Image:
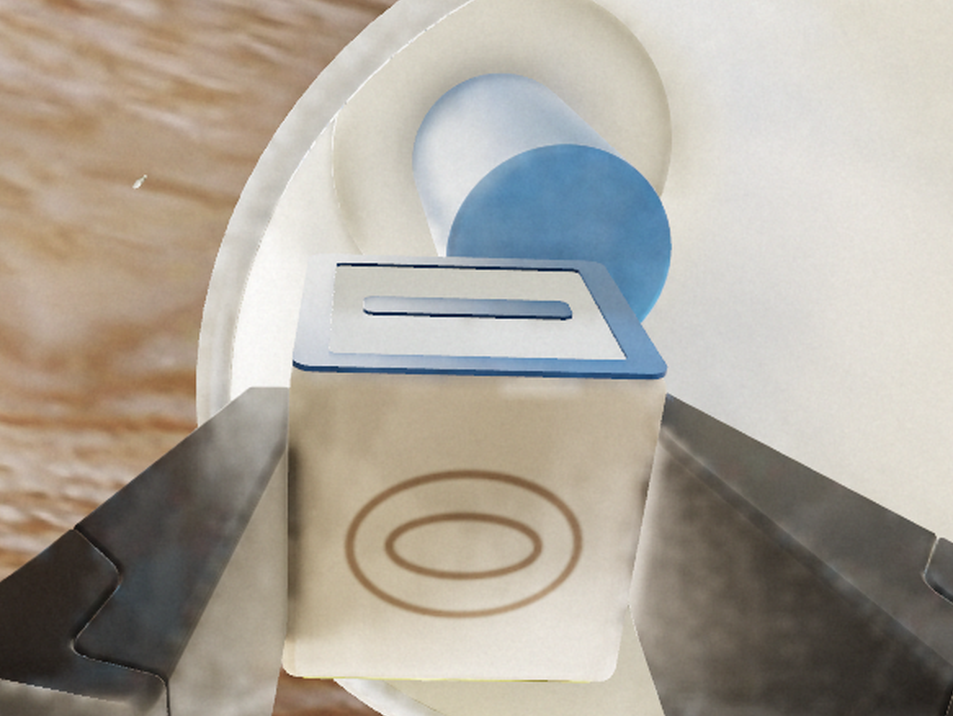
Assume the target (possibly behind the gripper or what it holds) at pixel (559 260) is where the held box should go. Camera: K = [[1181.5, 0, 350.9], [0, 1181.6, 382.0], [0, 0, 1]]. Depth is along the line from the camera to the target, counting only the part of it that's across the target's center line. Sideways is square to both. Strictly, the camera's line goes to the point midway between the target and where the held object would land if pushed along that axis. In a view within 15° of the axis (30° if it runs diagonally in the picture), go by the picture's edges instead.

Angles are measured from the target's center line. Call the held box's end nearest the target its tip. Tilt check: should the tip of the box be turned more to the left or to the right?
left

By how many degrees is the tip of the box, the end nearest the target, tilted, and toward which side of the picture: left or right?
2.0° to the right

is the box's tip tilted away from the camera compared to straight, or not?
no

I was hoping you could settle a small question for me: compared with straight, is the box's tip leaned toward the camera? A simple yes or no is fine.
Yes

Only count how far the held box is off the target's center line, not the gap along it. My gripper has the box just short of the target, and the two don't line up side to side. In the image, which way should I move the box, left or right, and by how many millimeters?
Right, 18.4 mm

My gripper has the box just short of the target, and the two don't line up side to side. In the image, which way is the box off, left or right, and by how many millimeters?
Left, 18.4 mm
